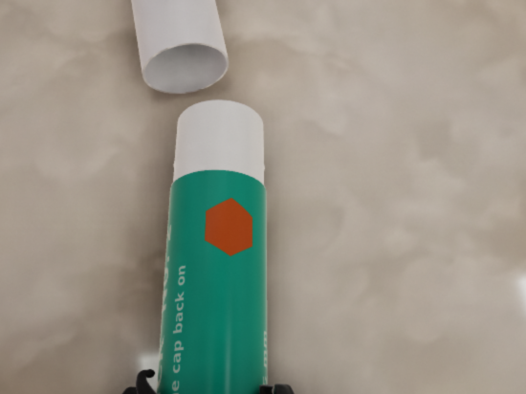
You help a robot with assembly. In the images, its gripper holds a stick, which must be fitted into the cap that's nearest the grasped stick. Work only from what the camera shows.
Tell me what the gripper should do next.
Tilt the stick's rear end 11 degrees to the right and 6 degrees further from the camera, pivoting on its leading end. Shift the stick 0.51 cm to the left and 0.32 cm further from the camera. Then push it straight in.
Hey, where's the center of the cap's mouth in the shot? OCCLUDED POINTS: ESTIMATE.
(185, 69)
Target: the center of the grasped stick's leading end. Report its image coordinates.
(220, 124)
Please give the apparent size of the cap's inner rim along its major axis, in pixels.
83
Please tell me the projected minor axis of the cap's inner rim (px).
46
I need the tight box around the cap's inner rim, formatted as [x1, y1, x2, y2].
[145, 44, 226, 92]
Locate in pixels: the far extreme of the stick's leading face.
(223, 146)
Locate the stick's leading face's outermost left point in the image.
(178, 125)
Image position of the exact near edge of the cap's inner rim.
(180, 45)
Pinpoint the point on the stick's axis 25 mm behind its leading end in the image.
(217, 235)
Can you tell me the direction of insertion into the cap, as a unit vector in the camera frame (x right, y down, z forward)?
[-0.18, -0.94, 0.29]
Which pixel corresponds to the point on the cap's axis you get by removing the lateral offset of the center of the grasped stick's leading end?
(198, 135)
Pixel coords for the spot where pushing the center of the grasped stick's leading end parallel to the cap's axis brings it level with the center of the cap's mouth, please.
(207, 57)
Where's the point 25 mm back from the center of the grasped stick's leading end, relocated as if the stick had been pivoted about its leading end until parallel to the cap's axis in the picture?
(243, 237)
